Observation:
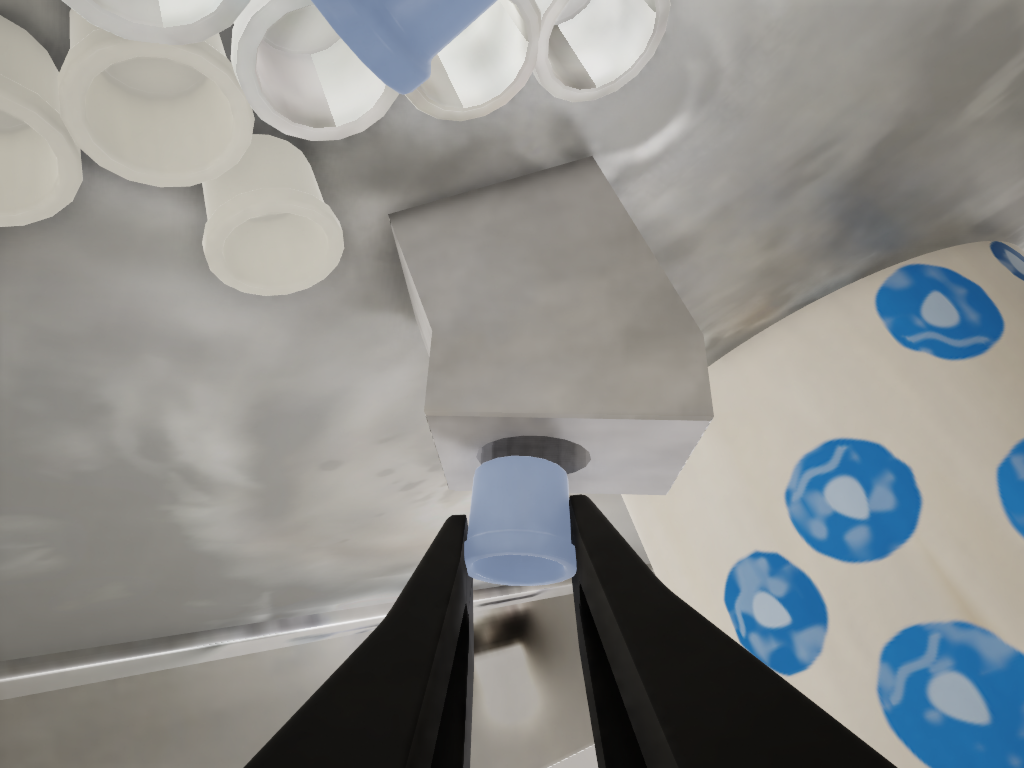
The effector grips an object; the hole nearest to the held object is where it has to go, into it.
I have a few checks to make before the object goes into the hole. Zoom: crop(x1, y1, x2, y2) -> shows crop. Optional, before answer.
crop(420, 380, 660, 620)
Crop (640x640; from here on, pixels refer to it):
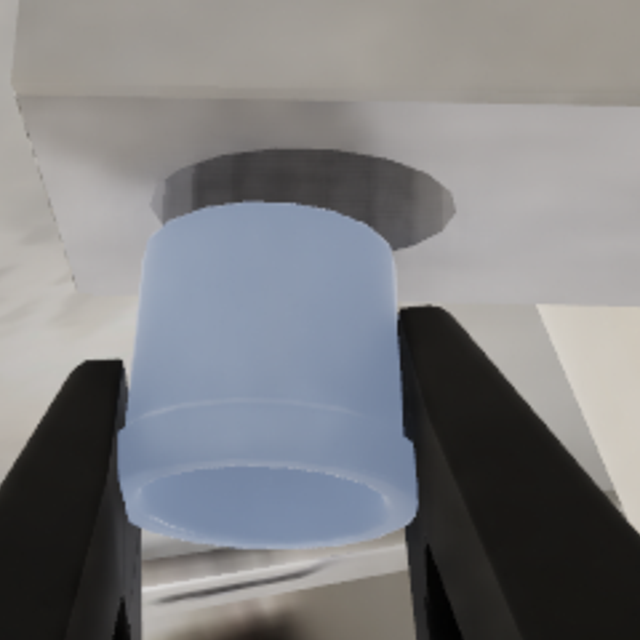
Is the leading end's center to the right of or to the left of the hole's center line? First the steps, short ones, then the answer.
Leading end at (268, 253), hole at (302, 209)
Gap along the axis ≈ 3.3 mm
Pushed straight in, it lands at (270, 207)
Its miss has a component of 32.6 px left
Scale that way ≈ 14.79 px/mm
Offset = 32.6 / 14.79 = 2.2 mm
Answer: left
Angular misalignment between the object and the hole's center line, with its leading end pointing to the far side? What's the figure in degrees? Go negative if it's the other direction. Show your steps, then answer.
Leading end at (268, 253)
10 mm back along its center line: (264, 398)
If it were straight, that would be at (265, 401)
The difference has a component of 3.3 px to the near side
At about 4.24 px/mm, that's 3.3 / 4.24 = 0.8 mm
Its back end leans asin(0.8 / 10) = 5° that way, so its leading end points to the far side
Answer: 5
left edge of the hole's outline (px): (149, 205)
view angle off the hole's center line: 69°
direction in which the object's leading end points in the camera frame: [0.03, -0.84, 0.54]
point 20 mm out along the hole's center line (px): (298, 510)
